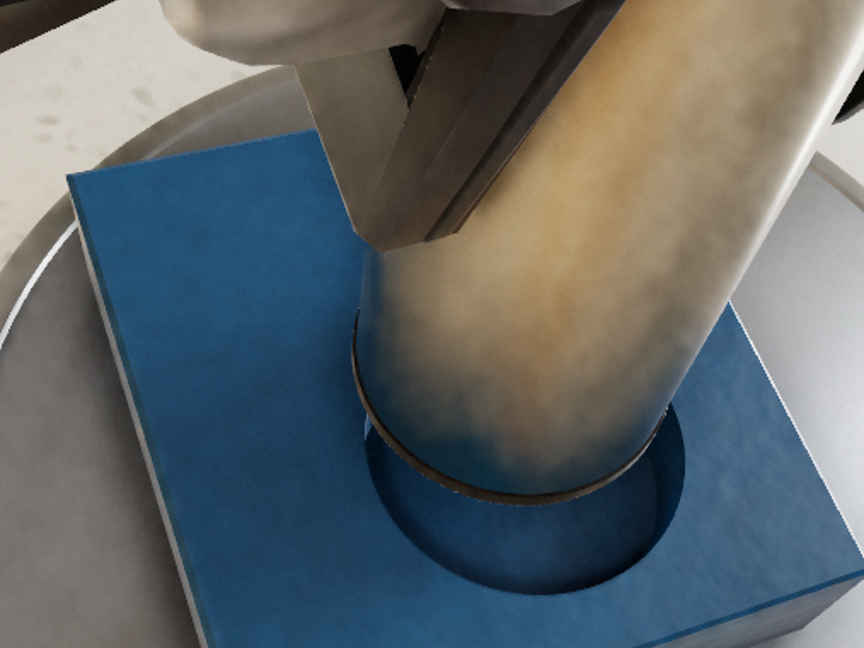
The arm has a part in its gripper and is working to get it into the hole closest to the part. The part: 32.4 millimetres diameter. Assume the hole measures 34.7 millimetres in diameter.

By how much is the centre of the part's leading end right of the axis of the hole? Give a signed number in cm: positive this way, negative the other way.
-0.45
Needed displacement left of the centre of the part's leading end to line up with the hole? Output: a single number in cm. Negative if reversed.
-0.45
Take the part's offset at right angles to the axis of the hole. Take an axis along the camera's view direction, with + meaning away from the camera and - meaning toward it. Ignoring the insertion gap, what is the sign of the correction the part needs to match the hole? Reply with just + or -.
-
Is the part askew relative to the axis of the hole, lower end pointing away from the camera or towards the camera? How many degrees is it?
0.0 degrees
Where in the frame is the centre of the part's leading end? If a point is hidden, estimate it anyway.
(512, 361)
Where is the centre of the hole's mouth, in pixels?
(527, 441)
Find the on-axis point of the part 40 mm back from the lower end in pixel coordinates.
(605, 69)
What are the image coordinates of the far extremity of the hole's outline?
(573, 315)
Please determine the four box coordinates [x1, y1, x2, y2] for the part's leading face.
[352, 230, 667, 506]
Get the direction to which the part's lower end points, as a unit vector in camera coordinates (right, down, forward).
[-0.14, 0.42, 0.89]
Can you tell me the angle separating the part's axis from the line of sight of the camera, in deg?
32.9 degrees
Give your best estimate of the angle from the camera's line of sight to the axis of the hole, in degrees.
29.6 degrees
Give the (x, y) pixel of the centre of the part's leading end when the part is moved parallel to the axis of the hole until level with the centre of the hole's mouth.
(498, 401)
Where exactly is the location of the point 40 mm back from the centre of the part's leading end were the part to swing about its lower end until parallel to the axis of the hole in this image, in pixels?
(610, 71)
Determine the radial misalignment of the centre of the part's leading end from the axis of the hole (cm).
0.56 cm
